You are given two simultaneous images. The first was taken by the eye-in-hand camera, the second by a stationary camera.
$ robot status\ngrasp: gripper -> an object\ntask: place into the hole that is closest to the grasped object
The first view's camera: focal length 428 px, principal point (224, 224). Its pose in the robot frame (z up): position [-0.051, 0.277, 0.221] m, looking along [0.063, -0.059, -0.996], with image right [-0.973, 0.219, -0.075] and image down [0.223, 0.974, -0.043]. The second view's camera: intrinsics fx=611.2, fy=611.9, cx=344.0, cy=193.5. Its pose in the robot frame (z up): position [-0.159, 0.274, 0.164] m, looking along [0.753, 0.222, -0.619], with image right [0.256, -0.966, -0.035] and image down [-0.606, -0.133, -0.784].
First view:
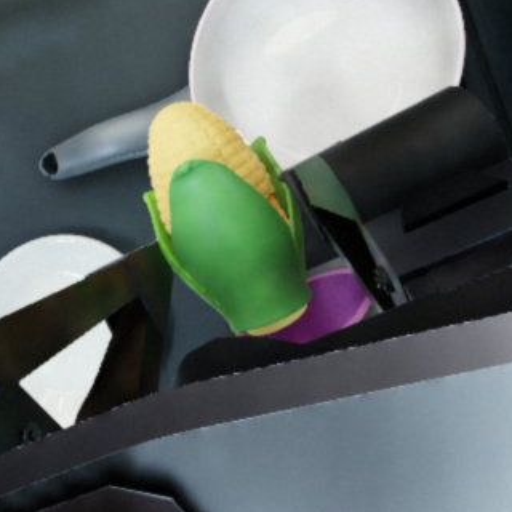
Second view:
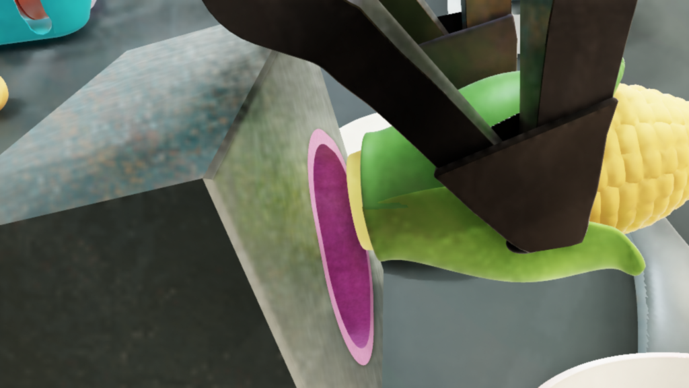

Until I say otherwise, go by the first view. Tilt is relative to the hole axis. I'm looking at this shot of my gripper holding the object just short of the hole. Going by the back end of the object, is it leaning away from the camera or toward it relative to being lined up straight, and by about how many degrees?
Away from the camera, 3.7°
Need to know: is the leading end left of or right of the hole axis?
Left
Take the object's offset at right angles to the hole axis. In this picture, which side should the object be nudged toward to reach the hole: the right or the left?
It should be nudged toward the right.
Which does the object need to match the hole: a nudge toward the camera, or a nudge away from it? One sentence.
It needs a nudge away from the camera.
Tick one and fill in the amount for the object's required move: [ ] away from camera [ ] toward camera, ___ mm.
Away from camera, 3.1 mm
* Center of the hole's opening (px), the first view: (304, 308)
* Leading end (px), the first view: (277, 317)
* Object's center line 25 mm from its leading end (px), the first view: (244, 252)
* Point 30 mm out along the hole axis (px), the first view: (267, 232)
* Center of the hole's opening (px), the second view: (346, 242)
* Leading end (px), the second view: (355, 202)
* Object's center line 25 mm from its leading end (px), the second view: (464, 185)
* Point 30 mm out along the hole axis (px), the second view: (481, 215)
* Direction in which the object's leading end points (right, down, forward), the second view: [-0.98, 0.16, 0.15]
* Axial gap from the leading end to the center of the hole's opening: 3.0 mm
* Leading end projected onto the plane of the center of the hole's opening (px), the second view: (343, 204)
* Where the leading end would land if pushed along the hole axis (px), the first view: (280, 324)
